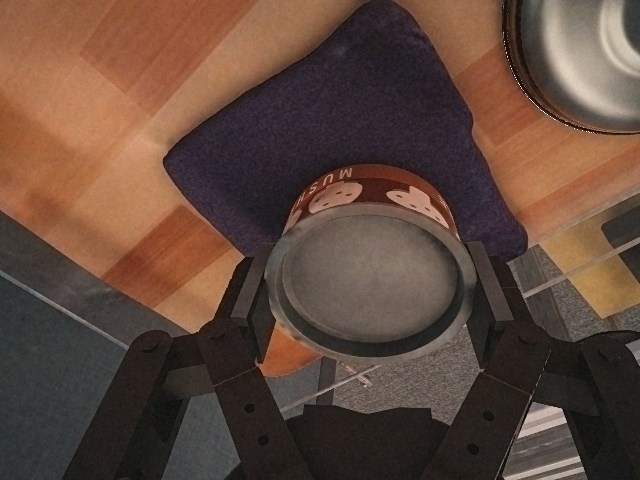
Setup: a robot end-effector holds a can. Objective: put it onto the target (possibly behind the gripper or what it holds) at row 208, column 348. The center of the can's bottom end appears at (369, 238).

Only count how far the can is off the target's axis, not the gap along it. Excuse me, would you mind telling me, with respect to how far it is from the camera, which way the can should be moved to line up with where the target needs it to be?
Nearer the camera

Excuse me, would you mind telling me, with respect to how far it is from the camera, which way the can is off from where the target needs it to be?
Too far from the camera

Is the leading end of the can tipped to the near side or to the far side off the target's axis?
far side

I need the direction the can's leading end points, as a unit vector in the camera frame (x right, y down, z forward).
[0.10, -0.57, 0.81]

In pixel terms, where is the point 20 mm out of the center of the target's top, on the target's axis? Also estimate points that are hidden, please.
(346, 243)

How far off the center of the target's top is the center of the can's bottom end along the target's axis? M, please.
0.0054 m

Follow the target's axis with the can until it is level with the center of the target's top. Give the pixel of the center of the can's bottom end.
(369, 229)

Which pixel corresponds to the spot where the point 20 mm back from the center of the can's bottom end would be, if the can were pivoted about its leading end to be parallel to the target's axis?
(368, 275)
